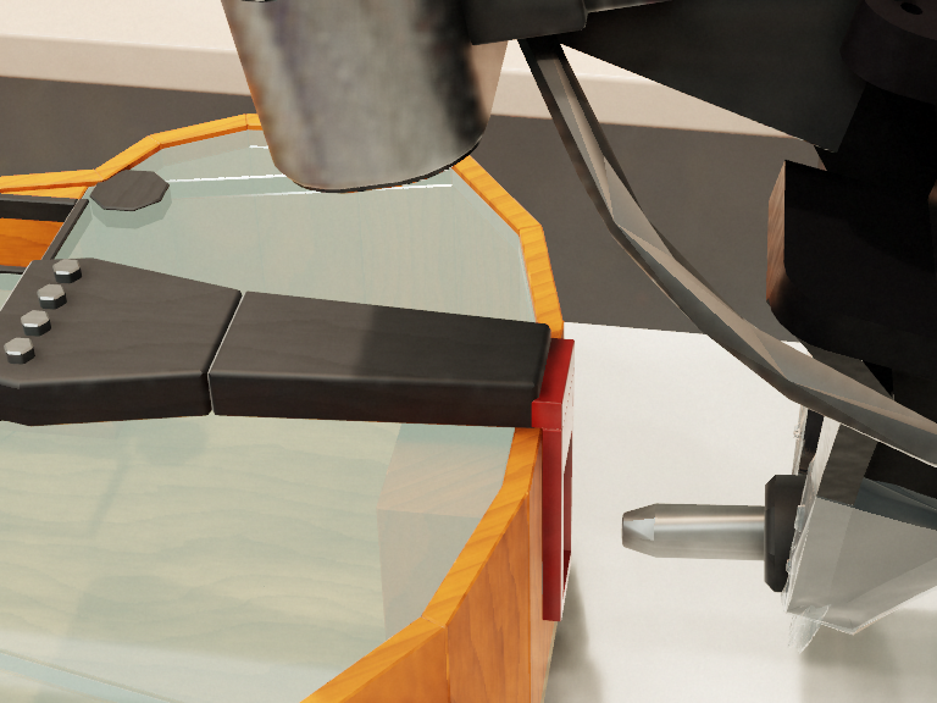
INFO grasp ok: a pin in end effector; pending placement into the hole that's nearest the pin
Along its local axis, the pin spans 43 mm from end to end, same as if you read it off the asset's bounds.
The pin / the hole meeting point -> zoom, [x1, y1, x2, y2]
[460, 350, 770, 660]
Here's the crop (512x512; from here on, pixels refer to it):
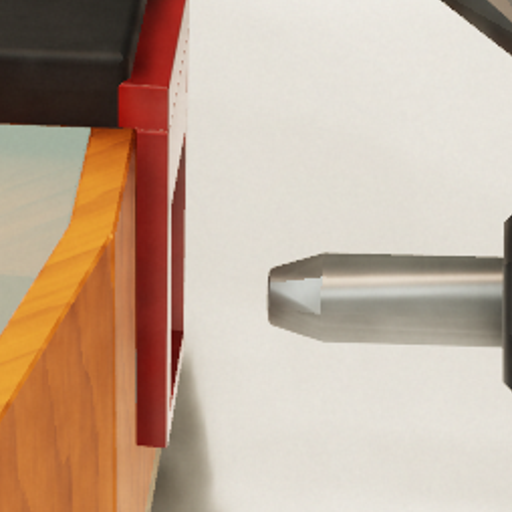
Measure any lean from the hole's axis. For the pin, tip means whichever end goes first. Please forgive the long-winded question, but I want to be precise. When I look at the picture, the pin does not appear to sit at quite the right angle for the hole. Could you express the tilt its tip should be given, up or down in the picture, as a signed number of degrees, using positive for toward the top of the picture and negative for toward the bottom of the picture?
+3°
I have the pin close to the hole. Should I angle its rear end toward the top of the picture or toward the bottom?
Bottom
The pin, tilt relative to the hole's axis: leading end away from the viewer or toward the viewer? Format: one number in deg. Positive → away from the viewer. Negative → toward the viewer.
+3
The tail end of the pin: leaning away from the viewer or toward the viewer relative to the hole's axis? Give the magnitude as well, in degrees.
Toward, 3 degrees
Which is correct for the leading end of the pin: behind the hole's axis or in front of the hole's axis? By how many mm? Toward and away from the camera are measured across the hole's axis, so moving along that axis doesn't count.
Hard to tell from this view: probably between 16 mm in front and 5 mm in front. I'd look again from closer, or from another side.
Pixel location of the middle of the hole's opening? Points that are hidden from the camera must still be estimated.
(176,270)
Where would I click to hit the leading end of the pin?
(269,296)
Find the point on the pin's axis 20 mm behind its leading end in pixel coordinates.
(492,302)
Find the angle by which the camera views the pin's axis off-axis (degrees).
85 degrees
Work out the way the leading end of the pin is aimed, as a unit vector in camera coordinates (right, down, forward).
[-0.99, -0.01, 0.17]
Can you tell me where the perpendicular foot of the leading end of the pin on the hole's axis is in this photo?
(273,278)
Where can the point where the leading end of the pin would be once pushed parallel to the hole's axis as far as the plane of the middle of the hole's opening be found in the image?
(169,288)
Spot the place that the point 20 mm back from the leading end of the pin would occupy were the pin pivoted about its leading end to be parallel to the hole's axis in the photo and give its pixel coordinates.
(491,315)
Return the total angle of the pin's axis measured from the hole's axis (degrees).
4 degrees
